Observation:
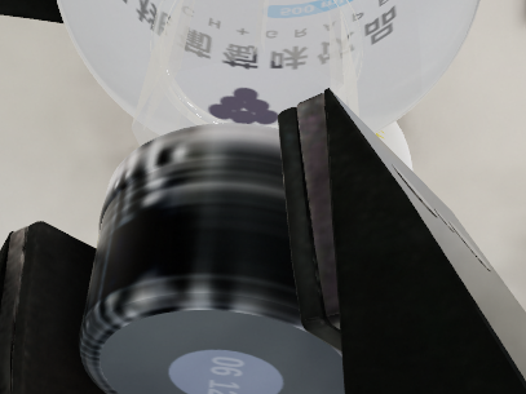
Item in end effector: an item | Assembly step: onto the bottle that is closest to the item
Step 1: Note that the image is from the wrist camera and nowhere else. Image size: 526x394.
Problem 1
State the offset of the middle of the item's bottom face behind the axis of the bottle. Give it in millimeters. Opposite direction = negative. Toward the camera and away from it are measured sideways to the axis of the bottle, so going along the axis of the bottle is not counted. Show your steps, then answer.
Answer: Leading end at [242, 219], bottle at [246, 142]
Gap along the axis ≈ 5.7 mm
Pushed straight on, it lands at [245, 187]
Its miss has a component of 45.5 px away from the viewer
Scale that way ≈ 6.57 px/mm
Offset = 45.5 / 6.57 = 6.9 mm
Answer: 6.9
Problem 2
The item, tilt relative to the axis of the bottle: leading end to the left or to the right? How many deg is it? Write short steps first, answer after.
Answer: Leading end at [242, 219]
20 mm back along its center line: [224, 376]
If it were straight, that would be at [229, 360]
The difference has a component of 3.8 px to the left
At about 10.16 px/mm, that's 3.8 / 10.16 = 0.4 mm
Its rear end leans asin(0.4 / 20) = 1° that way, so its leading end points to the right
Answer: 1° right
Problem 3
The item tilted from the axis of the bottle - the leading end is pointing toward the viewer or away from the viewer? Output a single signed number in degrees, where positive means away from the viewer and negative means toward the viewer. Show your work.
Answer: If it were straight, the item would be seen about 43° from end-on
It's seen about 52° from end-on
Its rear end leans 52 - 43 = 9° away from the viewer, so its leading end points toward the viewer
Answer: -9
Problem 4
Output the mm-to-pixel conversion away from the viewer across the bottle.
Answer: 6.9
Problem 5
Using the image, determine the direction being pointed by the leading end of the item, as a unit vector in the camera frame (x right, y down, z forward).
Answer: [0.10, -0.77, 0.62]
